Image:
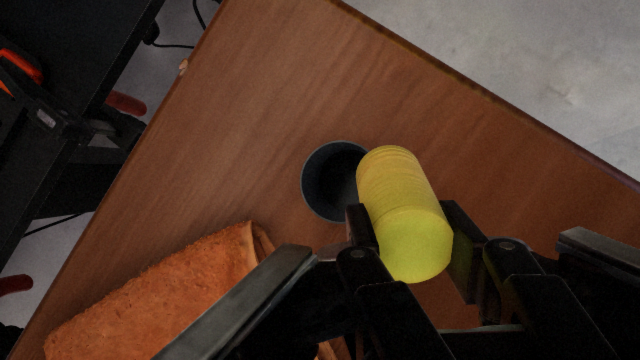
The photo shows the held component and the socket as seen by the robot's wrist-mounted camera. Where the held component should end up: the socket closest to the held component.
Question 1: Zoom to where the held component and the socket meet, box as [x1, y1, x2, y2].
[230, 70, 520, 360]
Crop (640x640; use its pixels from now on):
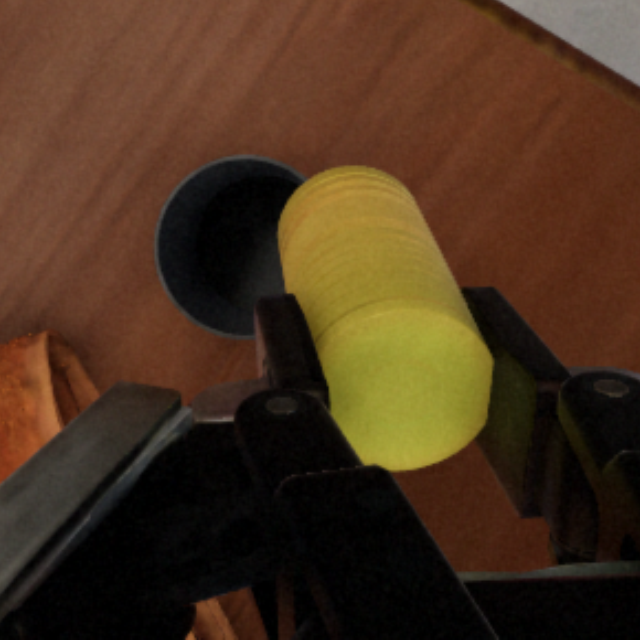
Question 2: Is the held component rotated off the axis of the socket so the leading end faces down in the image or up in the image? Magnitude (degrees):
Up, 25 degrees
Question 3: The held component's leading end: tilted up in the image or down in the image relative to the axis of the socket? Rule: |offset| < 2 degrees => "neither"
Up
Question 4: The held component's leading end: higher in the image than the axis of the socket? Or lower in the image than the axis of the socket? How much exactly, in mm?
Higher, 3.7 mm
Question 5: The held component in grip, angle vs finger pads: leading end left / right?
Right
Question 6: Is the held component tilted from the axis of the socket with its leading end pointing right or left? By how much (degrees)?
Left, 7 degrees
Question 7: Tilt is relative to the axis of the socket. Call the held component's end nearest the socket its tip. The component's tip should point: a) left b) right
b
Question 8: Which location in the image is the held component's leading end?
(348, 231)
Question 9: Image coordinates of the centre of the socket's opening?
(244, 247)
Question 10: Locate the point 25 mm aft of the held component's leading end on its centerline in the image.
(367, 288)
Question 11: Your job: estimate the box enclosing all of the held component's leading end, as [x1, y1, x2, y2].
[277, 165, 420, 294]
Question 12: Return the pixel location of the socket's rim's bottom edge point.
(244, 335)
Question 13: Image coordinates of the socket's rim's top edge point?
(244, 159)
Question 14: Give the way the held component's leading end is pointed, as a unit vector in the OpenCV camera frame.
[0.00, -0.43, 0.90]
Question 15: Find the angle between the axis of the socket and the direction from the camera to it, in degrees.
6 degrees
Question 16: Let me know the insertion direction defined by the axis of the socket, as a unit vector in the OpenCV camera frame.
[0.14, -0.01, 0.99]
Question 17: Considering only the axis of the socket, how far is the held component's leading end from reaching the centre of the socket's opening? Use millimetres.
Can't tell exactly from nearly end-on: about 21 to 45 mm. A side view would settle it.
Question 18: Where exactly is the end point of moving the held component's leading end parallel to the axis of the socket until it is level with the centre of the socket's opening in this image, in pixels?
(347, 231)
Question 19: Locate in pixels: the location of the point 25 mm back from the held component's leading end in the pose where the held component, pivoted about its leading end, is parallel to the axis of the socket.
(350, 232)
